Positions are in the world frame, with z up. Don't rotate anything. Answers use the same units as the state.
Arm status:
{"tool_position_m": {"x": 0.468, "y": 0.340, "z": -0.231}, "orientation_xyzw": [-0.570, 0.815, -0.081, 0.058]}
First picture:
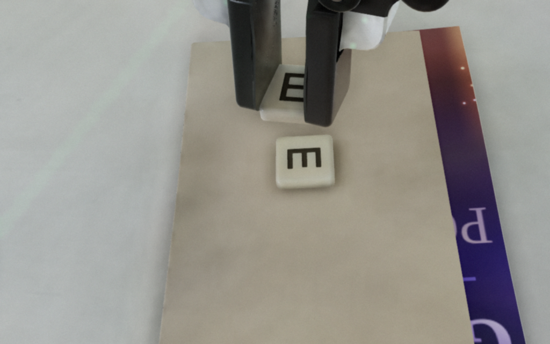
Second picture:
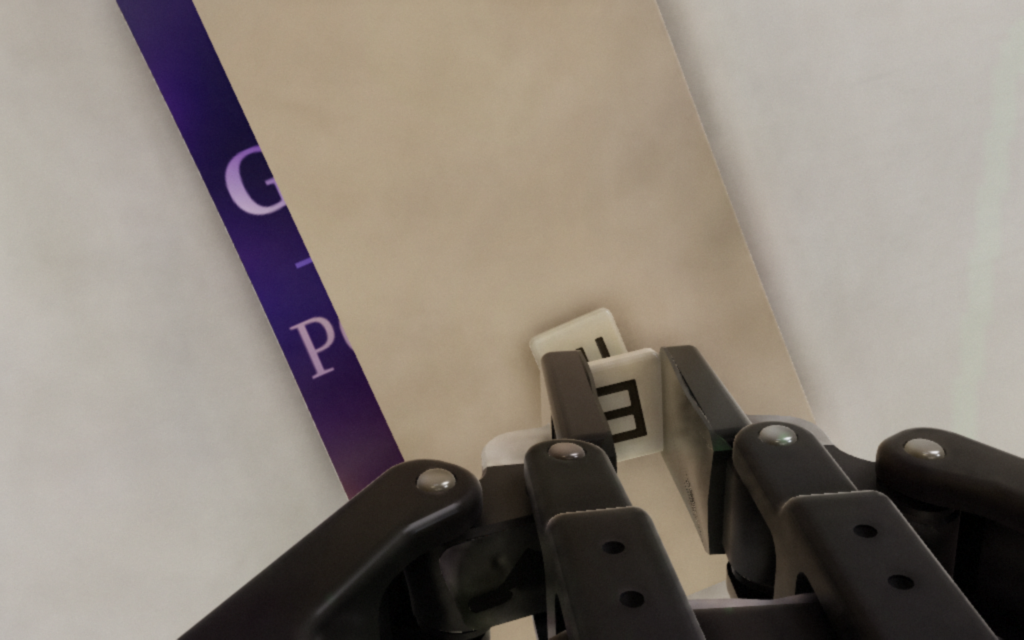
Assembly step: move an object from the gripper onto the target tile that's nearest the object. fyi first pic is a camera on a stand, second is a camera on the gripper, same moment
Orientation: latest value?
[-0.570, 0.815, -0.081, 0.058]
